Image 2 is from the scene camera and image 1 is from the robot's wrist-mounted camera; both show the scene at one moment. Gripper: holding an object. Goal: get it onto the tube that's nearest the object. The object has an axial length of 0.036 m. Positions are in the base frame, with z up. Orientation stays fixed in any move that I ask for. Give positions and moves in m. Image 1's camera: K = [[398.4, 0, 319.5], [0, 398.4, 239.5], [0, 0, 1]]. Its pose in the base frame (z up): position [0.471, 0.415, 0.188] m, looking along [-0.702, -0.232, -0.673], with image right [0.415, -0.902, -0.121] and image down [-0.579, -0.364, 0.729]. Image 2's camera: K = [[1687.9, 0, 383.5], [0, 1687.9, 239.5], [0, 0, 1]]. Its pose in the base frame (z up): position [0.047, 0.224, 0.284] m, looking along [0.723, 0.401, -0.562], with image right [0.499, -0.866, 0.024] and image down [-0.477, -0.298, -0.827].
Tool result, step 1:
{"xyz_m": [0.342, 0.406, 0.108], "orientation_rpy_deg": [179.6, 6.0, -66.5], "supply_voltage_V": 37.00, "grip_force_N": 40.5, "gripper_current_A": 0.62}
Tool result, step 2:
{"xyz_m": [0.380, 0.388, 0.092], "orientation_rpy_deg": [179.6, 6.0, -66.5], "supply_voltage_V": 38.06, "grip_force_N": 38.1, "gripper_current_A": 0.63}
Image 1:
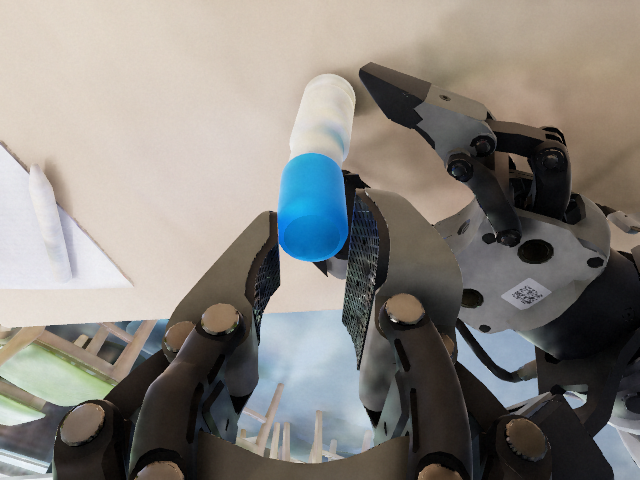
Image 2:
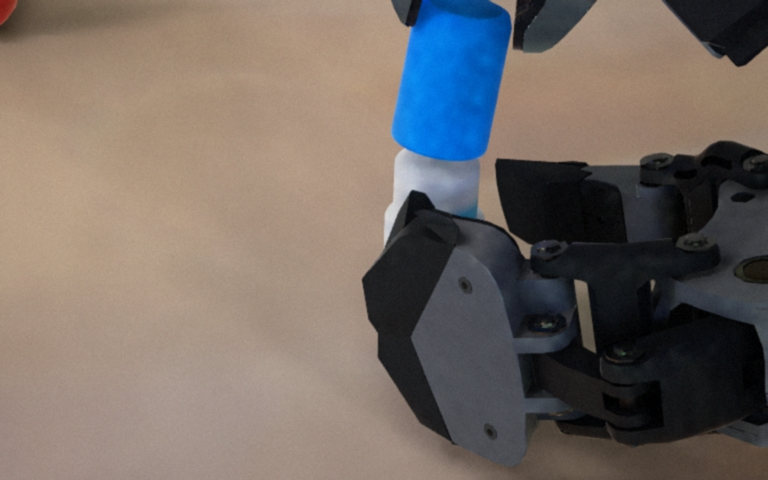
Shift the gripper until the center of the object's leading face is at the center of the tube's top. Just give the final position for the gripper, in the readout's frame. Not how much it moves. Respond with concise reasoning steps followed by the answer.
Now at [0.380, 0.388, 0.092]
Move by [0.000, 0.000, -0.006]
x: 0.380 + 0.000 = 0.380
y: 0.388 + 0.000 = 0.388
z: 0.092 - 0.006 = 0.086
=> [0.380, 0.388, 0.086]
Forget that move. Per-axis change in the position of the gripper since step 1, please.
[0.038, -0.018, -0.016]
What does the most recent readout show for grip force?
38.1 N
